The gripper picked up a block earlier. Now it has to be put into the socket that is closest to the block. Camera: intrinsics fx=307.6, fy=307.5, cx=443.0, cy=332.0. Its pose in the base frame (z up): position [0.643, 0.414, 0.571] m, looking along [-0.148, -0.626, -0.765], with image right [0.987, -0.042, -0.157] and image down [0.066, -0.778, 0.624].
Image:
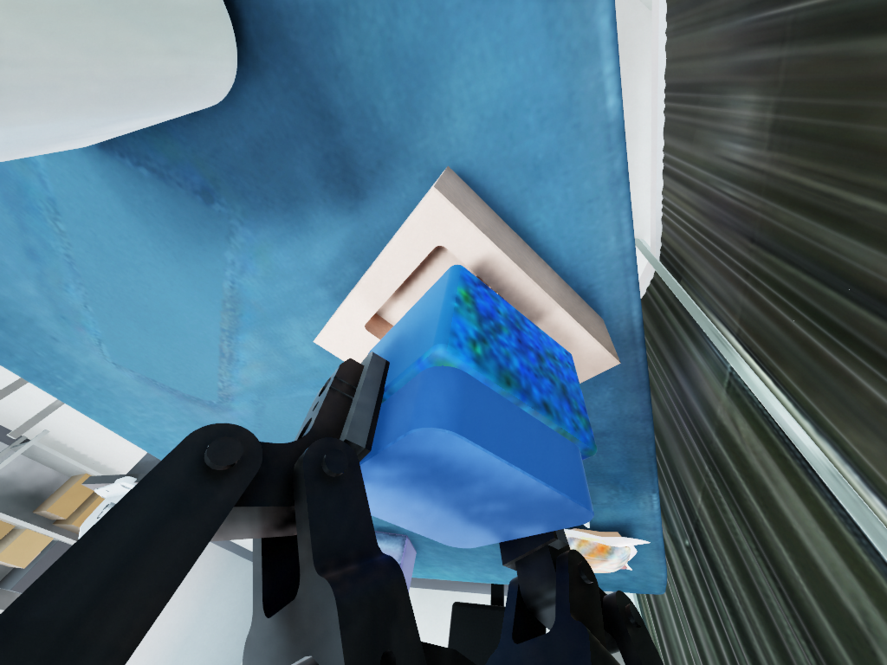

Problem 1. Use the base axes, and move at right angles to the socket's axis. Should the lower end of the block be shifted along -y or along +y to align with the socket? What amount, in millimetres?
4.5 mm -y

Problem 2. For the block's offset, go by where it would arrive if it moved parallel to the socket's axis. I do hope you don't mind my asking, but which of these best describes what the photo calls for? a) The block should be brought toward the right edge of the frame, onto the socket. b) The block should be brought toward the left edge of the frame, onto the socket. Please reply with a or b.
b

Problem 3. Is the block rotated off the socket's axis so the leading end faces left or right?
left

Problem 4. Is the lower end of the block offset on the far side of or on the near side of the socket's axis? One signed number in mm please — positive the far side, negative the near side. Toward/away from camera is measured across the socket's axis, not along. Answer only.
-6.2

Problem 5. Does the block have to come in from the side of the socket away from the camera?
No

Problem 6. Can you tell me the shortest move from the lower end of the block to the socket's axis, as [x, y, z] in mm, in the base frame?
[-10.9, -4.5, 0.0]

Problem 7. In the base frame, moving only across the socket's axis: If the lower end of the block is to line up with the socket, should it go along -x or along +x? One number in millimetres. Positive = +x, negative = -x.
-10.9

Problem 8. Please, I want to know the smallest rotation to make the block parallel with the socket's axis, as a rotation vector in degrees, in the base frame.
[-1, -2, 0]

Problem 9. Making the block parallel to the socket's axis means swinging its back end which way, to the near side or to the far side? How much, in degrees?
1 degree to the near side

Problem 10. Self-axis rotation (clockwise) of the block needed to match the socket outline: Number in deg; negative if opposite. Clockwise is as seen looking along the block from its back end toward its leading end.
1

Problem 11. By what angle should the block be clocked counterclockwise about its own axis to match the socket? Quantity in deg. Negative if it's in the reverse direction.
-1

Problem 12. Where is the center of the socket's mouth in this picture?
(447, 330)

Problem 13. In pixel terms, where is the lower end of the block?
(464, 355)

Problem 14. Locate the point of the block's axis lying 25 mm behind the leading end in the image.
(460, 402)

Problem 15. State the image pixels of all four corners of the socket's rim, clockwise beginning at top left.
(439, 242), (543, 333), (453, 390), (362, 327)

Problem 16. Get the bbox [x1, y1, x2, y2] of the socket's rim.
[362, 242, 543, 390]

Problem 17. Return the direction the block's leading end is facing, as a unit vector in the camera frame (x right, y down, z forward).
[0.12, -0.65, 0.75]

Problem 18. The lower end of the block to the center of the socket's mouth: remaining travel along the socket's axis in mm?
22.6 mm

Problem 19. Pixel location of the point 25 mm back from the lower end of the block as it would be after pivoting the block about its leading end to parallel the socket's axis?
(458, 401)

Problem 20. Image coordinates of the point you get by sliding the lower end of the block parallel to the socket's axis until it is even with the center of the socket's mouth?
(469, 324)
